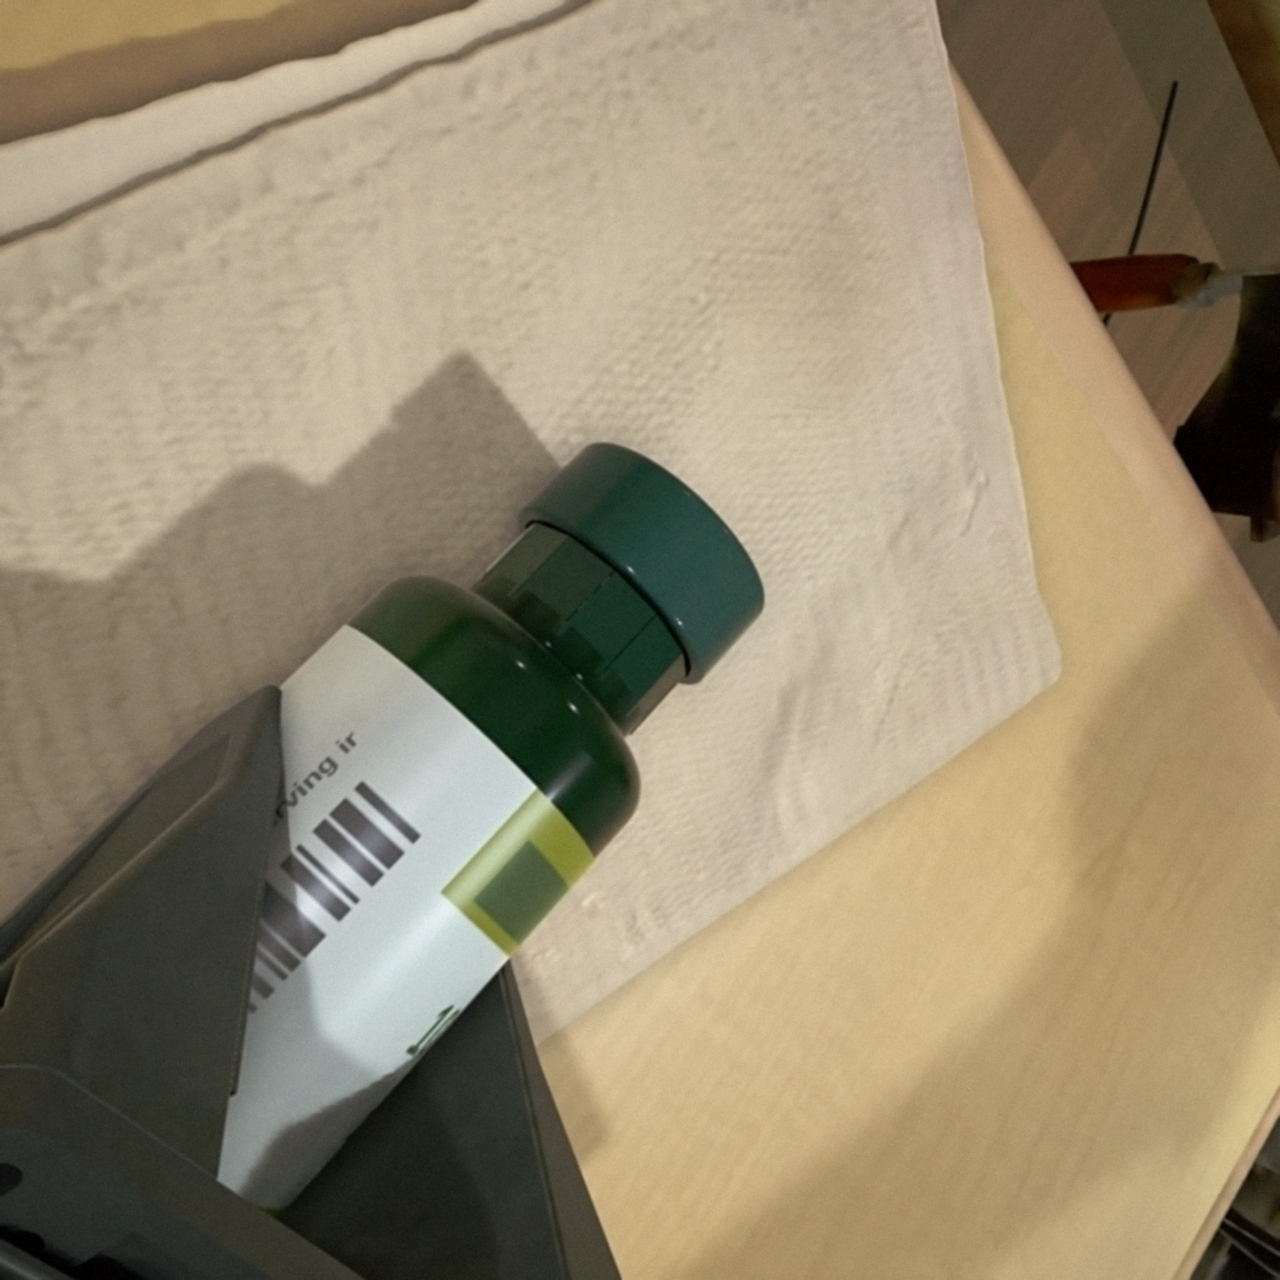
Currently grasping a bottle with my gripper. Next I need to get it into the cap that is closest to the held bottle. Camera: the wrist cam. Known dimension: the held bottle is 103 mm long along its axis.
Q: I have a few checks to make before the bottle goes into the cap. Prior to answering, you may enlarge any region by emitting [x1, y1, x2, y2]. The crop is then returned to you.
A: [160, 330, 920, 1090]
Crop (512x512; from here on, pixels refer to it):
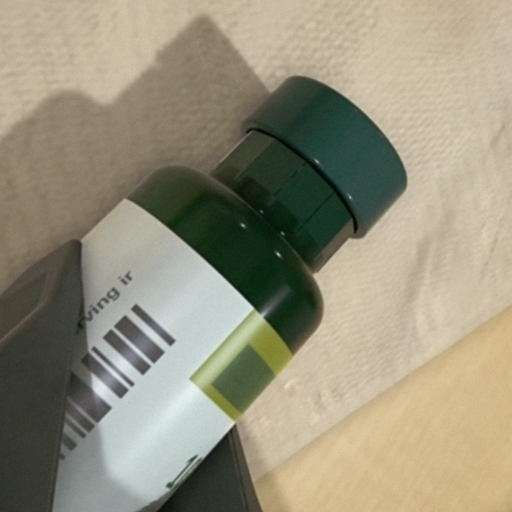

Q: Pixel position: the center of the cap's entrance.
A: (300, 182)

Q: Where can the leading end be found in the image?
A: (299, 183)

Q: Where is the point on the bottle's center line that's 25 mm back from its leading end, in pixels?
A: (223, 263)

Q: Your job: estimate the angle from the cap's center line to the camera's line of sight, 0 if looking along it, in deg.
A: 75

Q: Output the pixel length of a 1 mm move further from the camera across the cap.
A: 1.1

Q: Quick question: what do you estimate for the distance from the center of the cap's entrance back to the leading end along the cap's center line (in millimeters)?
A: 1

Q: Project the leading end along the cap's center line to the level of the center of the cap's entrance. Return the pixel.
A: (302, 180)

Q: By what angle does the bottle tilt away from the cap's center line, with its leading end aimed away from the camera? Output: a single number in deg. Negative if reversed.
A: 1

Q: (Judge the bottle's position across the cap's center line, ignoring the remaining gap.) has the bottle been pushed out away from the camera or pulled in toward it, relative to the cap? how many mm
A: pulled in toward the camera, 2 mm

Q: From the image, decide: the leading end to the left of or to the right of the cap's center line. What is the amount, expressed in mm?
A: 0 mm
